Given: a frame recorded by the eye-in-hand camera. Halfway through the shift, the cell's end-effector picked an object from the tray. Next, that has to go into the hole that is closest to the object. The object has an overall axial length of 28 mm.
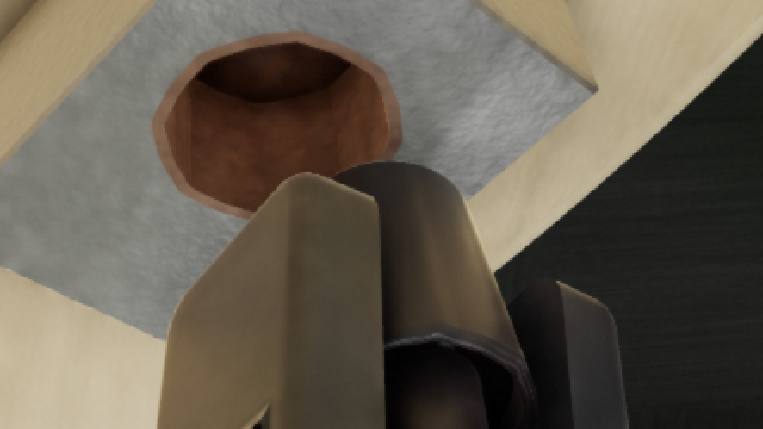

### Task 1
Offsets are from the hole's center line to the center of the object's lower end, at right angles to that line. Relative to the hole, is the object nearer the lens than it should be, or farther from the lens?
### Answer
Farther
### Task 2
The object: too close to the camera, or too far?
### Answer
Too far
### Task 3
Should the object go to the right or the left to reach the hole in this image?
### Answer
The left
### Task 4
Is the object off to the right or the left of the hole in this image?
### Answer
The right
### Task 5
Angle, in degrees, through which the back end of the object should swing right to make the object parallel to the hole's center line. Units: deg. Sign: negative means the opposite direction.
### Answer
0
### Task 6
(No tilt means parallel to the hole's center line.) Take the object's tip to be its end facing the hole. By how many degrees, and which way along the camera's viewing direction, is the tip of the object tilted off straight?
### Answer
7° away from the camera
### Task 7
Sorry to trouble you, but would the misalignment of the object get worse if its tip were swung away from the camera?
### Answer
Yes
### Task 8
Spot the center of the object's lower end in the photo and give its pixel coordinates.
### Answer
(382, 232)
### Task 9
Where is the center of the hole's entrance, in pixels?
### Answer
(279, 132)
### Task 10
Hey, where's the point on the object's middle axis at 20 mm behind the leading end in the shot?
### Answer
(411, 400)
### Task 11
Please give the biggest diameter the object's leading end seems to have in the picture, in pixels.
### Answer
183 px
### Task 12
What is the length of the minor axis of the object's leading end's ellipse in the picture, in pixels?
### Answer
142 px
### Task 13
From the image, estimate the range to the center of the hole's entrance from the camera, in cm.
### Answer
12.0 cm
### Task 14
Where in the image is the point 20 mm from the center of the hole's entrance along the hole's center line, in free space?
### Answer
(293, 294)
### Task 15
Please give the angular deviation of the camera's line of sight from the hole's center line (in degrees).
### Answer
40 deg
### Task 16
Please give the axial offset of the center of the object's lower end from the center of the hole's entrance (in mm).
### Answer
11.7 mm
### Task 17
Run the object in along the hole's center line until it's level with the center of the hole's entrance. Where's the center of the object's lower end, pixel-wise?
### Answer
(367, 144)
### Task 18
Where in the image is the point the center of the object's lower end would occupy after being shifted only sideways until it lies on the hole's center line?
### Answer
(287, 222)
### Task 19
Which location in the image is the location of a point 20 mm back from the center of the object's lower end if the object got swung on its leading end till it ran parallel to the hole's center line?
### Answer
(412, 420)
